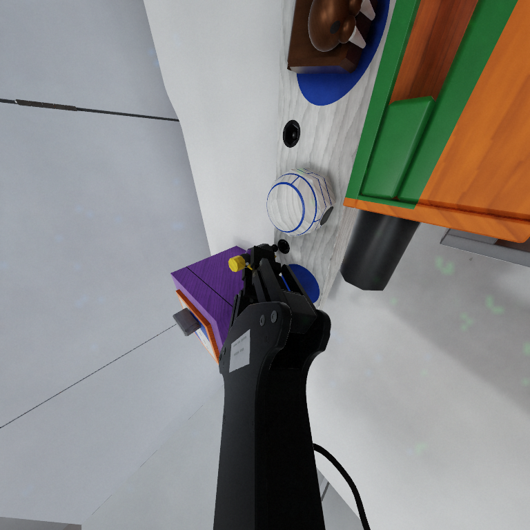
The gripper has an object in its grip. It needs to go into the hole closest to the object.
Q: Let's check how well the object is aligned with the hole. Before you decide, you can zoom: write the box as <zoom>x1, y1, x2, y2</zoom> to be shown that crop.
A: <zoom>230, 210, 330, 310</zoom>
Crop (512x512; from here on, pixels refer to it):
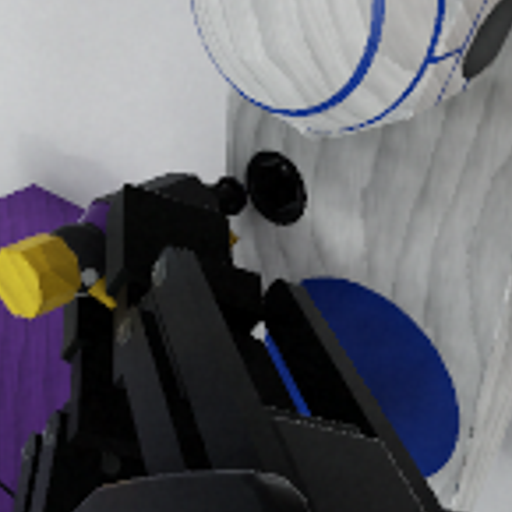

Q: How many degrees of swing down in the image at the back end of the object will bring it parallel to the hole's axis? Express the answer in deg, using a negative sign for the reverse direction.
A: +3

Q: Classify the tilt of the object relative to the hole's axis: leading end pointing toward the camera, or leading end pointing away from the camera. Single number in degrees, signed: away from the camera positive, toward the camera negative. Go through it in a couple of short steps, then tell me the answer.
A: If it were straight, the object would be seen about 48° from end-on
It's seen about 41° from end-on
Its back end leans 48 - 41 = 7° toward the camera, so its leading end points away from the camera
Final answer: +7

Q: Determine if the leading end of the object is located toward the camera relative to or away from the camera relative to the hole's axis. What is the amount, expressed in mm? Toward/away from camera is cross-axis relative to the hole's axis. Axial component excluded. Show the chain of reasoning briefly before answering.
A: Leading end at [237, 192], hole at [275, 188]
Gap along the axis ≈ 1.3 mm
Pushed straight in, it lands at [242, 190]
Its miss has a component of 30.4 px away from the camera
Scale that way ≈ 3.89 px/mm
Offset = 30.4 / 3.89 = 7.8 mm
Final answer: Away, 7.8 mm
